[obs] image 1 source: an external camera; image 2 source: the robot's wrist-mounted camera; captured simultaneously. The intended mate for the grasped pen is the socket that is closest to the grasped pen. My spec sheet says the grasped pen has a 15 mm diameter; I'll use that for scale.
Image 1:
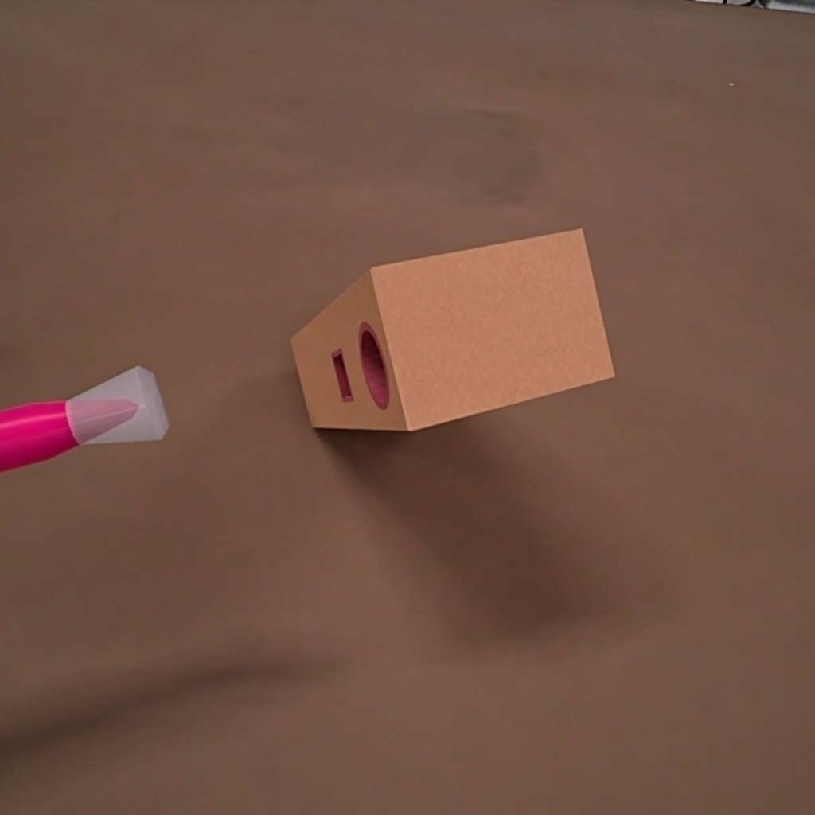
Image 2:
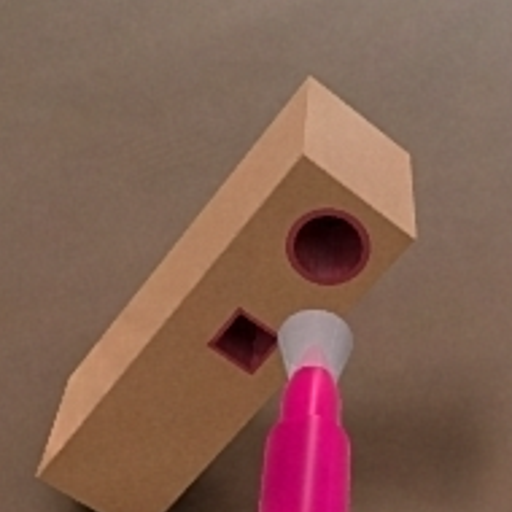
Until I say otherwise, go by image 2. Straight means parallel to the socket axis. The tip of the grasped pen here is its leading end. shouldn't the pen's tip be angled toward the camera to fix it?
no
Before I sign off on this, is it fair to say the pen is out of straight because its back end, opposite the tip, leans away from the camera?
Yes
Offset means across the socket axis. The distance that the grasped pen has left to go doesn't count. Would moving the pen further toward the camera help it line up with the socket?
No
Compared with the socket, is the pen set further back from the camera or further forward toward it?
Further forward
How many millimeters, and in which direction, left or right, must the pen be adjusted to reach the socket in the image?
2 mm, right
